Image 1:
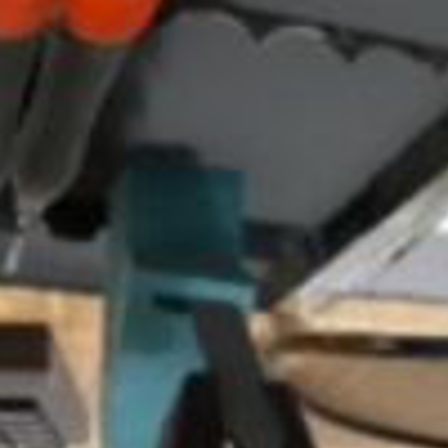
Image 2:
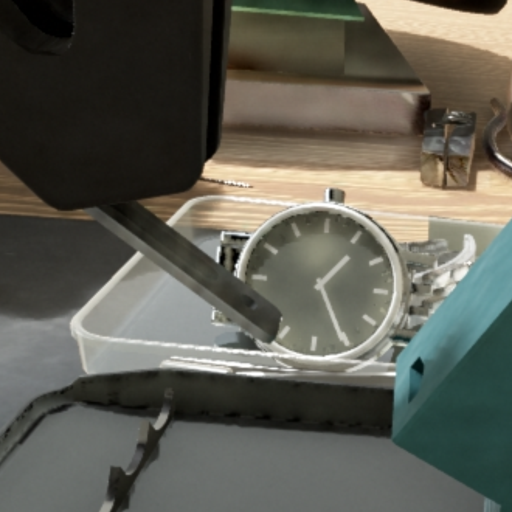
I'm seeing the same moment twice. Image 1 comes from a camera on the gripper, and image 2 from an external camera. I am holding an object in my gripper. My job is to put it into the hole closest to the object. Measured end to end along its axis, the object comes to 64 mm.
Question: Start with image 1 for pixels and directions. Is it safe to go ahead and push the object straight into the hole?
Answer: Not yet. Tilt the object's tail end 2.6° right and 5.7° towards the camera, pivoting on its leading end. Shift the object 4.5 mm left and 3.3 mm away from the camera. Then push it straight in.

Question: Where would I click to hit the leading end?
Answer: (213, 303)

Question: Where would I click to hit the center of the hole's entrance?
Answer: (179, 305)

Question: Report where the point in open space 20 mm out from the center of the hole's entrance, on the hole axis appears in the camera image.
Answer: (195, 350)

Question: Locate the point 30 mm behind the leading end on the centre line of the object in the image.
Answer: (246, 411)

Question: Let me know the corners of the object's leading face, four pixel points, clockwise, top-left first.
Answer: (189, 295), (239, 302), (237, 311), (187, 304)

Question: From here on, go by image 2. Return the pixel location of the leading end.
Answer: (277, 329)

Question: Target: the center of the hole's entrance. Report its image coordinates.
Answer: (416, 376)

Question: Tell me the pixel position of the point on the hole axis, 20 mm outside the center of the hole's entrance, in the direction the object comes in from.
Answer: (257, 277)

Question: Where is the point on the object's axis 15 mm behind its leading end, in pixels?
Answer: (157, 239)

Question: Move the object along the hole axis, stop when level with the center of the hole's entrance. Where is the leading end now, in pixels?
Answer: (391, 397)

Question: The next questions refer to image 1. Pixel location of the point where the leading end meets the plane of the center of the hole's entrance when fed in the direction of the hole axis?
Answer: (200, 274)

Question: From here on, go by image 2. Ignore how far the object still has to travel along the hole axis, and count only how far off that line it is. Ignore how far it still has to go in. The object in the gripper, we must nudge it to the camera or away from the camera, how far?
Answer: To the camera, 4.2 mm.

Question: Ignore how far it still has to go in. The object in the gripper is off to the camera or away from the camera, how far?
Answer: Away from the camera, 4.2 mm.
